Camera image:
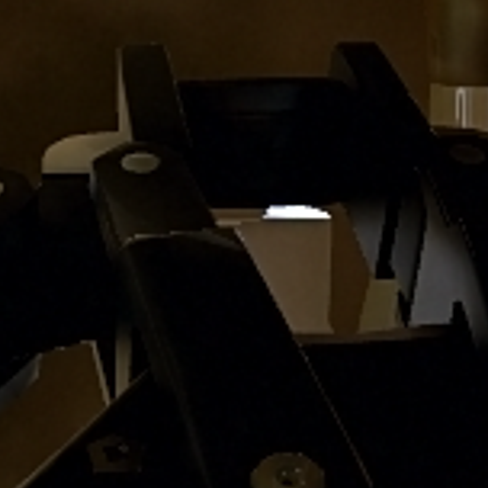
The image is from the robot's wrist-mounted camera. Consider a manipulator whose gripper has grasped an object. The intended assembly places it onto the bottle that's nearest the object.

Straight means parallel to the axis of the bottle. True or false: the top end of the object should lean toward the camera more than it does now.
True
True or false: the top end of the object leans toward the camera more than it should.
False
